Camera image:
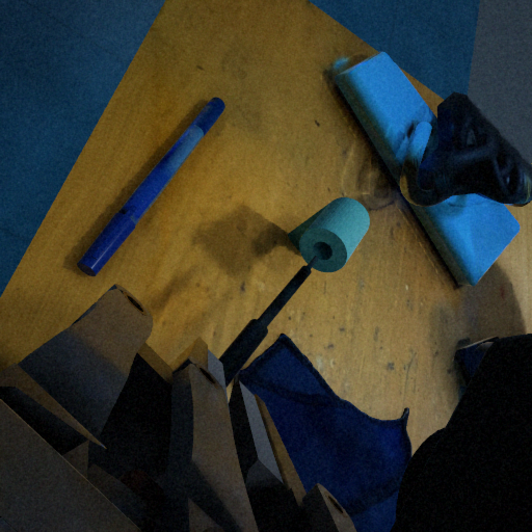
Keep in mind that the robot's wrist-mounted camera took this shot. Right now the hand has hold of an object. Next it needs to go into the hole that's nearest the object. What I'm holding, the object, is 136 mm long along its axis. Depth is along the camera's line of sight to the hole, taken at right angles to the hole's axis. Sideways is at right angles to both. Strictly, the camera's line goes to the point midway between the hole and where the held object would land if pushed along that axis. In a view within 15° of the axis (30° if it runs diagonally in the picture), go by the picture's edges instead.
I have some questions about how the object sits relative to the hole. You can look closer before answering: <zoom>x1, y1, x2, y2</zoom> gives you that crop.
<zoom>250, 210, 360, 320</zoom>
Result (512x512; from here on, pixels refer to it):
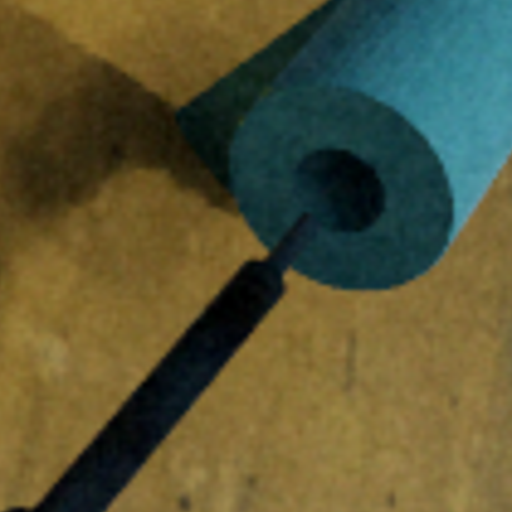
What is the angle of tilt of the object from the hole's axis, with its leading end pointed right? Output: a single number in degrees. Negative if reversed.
+1
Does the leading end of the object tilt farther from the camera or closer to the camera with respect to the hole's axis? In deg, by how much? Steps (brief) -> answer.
Leading end at (310,223)
30 mm back along its center line: (148,422)
If it were straight, that would be at (175,398)
The difference has a component of 38.0 px farther from the camera
At about 8.38 px/mm, that's 38.0 / 8.38 = 4.5 mm
Its back end leans asin(4.5 / 30) = 9° that way, so its leading end points closer to the camera
So: 9° closer
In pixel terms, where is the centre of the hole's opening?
(338,190)
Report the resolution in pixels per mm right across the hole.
10.4
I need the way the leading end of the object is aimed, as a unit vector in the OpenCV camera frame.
[0.53, -0.58, 0.62]
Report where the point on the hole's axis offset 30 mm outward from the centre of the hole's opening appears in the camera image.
(210,358)
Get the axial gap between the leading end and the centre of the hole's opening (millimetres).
6.5
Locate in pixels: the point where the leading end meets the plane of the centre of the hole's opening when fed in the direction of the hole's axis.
(335,189)
